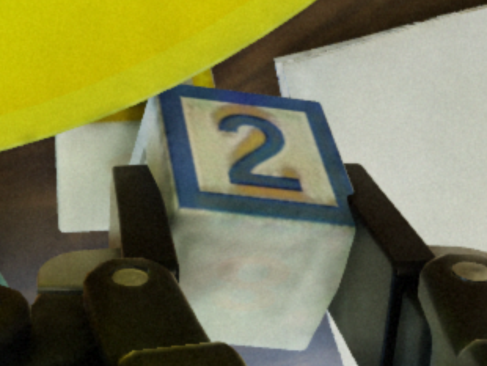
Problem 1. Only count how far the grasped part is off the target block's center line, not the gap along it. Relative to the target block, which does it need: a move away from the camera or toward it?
away

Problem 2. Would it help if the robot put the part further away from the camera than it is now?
Yes

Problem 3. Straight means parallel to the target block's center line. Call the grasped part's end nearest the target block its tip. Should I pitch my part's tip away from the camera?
No.

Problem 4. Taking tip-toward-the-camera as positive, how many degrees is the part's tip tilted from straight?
-3 degrees

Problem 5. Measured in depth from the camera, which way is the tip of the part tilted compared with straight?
Away from the camera

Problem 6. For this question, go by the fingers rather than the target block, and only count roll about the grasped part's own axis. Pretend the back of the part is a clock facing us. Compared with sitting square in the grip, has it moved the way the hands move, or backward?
It has moved the way the hands move, 9°.

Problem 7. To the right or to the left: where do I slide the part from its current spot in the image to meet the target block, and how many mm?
To the left, 14.7 mm

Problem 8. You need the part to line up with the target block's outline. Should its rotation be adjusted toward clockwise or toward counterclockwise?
It should be adjusted toward counterclockwise.

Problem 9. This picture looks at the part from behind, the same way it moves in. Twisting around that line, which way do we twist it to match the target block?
Counterclockwise.
